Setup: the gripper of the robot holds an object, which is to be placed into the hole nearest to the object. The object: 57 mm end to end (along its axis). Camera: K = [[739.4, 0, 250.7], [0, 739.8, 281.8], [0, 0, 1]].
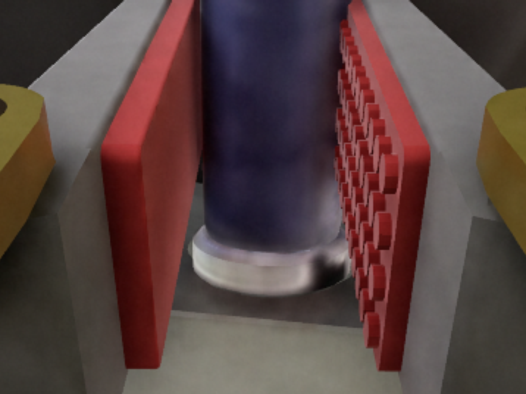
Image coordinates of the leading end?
(271, 269)
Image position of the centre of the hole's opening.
(271, 256)
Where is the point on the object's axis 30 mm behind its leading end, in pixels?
(275, 60)
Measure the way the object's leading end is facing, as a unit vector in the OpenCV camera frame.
[-0.01, 0.90, 0.43]
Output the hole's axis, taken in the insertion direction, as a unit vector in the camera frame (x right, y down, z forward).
[-0.12, 0.92, 0.38]
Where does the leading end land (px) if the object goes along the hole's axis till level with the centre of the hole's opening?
(269, 284)
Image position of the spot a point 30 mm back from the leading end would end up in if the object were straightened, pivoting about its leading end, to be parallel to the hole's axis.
(301, 61)
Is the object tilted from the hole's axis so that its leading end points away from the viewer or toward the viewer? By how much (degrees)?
Away, 3.1°
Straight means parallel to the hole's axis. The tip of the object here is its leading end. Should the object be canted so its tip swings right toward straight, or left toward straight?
Left
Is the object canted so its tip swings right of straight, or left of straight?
Right
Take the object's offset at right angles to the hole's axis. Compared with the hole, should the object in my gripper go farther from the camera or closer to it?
It should go farther from the camera.
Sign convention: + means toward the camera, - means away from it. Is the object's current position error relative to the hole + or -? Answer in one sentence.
The error is +.
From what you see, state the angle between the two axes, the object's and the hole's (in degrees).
7.1°
